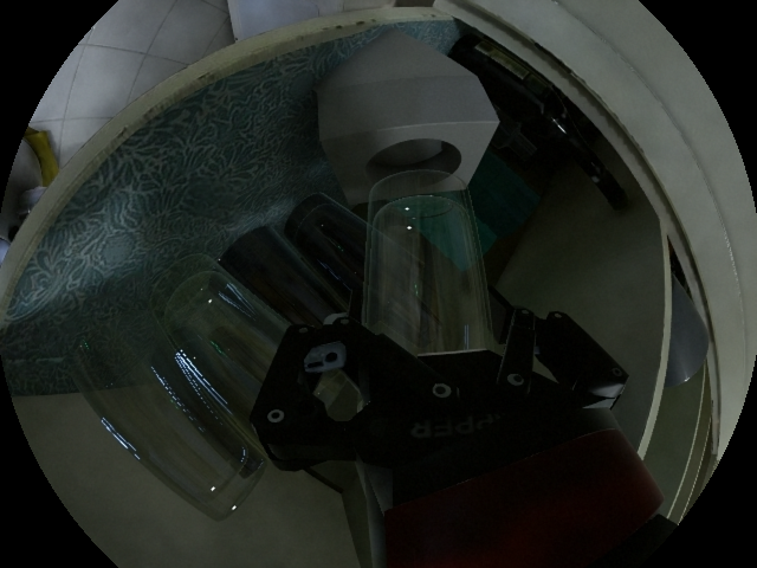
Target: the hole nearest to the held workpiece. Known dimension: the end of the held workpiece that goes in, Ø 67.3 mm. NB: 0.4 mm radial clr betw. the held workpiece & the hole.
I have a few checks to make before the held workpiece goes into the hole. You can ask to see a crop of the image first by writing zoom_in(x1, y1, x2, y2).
zoom_in(230, 30, 560, 360)
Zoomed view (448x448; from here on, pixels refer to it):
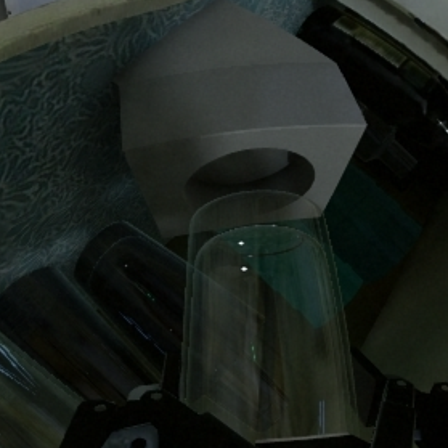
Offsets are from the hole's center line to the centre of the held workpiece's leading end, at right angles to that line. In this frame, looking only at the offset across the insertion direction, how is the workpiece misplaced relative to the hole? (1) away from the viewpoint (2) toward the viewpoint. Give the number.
2
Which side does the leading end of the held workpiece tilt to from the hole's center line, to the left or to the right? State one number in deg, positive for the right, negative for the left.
+7
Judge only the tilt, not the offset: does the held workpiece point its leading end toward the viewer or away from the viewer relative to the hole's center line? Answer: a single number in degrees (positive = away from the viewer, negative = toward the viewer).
-1
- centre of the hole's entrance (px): (250, 188)
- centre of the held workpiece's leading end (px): (256, 217)
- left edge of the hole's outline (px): (185, 202)
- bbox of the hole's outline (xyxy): [183, 148, 315, 218]
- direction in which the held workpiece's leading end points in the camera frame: [-0.04, -1.00, 0.07]
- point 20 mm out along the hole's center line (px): (257, 222)
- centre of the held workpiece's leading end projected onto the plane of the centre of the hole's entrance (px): (248, 182)
